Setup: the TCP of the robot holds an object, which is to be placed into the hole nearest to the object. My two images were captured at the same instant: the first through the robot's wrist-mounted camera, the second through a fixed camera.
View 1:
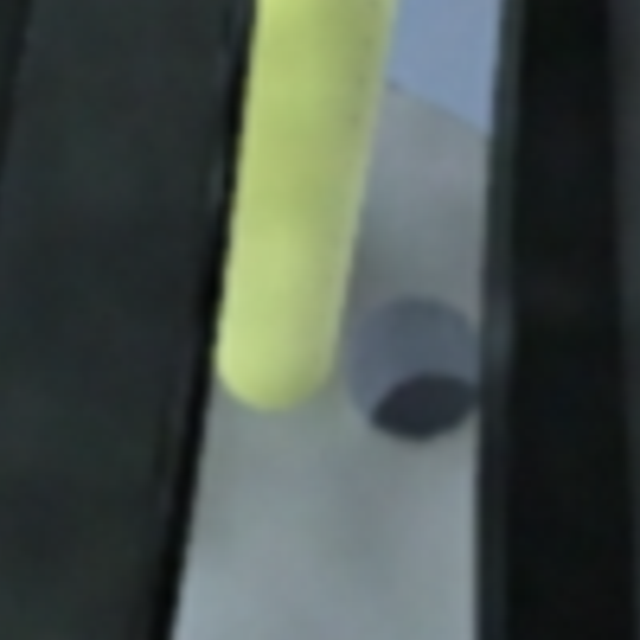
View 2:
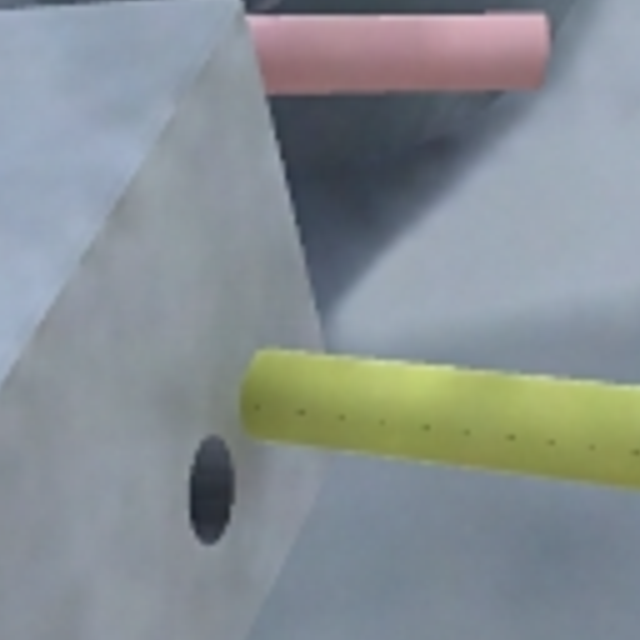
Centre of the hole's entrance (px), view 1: [415, 368]
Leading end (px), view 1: [273, 349]
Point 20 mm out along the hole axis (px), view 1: [389, 268]
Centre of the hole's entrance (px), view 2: [211, 490]
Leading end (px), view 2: [261, 395]
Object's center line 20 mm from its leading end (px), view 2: [549, 428]
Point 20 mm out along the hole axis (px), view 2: [508, 503]
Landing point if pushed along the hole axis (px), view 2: [234, 394]
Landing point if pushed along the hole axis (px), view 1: [276, 359]
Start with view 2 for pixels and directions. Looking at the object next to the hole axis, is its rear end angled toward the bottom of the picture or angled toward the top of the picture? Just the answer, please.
Down
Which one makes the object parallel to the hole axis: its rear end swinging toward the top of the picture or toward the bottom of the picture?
Up
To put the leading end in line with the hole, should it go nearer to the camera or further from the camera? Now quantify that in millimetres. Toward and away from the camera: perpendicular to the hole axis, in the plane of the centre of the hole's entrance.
Nearer, 3.0 mm
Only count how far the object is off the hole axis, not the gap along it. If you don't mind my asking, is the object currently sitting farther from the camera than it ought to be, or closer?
farther
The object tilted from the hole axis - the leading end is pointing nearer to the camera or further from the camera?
Further
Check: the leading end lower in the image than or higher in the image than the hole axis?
Higher
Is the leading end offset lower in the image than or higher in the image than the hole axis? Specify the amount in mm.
Higher, 6.3 mm
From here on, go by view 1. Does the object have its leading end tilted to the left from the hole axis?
Yes
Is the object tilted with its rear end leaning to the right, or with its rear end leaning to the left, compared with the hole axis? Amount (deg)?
Right, 6°
